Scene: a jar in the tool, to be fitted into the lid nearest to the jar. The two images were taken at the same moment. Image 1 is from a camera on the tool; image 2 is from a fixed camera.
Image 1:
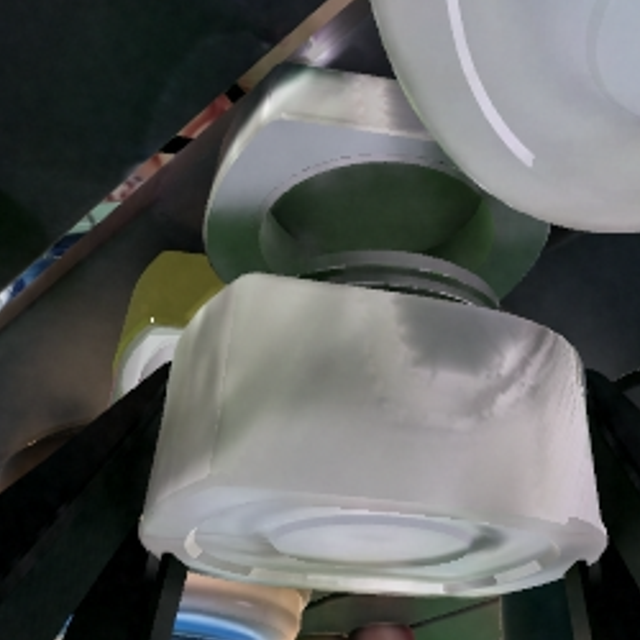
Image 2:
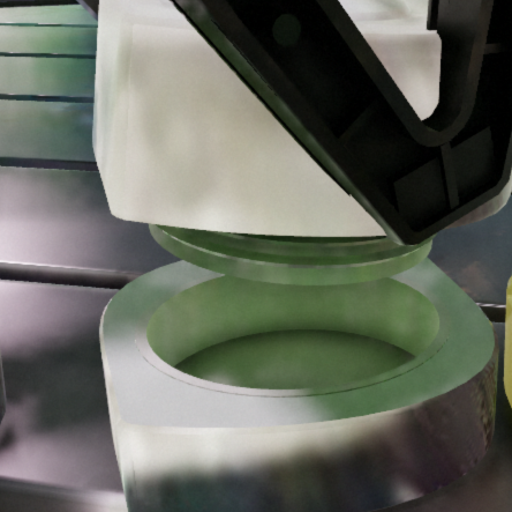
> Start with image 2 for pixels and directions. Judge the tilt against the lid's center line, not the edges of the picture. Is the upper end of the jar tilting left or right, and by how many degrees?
Right, 6 degrees
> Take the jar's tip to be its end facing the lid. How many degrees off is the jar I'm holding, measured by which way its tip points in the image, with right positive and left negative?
-6°
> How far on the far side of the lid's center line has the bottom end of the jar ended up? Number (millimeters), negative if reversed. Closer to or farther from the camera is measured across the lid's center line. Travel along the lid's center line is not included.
-0.3
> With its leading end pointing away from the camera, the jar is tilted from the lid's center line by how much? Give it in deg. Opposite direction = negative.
1
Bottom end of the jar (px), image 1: [378, 314]
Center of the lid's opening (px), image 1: [378, 243]
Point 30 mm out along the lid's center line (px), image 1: [386, 436]
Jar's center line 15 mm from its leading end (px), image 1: [375, 421]
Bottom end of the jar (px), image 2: [291, 227]
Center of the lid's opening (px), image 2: [293, 318]
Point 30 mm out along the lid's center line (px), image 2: [284, 91]
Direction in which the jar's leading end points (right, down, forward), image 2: [-0.08, 0.93, 0.35]
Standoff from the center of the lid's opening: 12.6 mm
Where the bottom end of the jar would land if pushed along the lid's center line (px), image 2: [294, 319]
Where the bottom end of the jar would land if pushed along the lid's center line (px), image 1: [375, 244]
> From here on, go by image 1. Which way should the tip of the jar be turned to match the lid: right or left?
Left
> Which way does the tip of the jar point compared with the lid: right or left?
Right
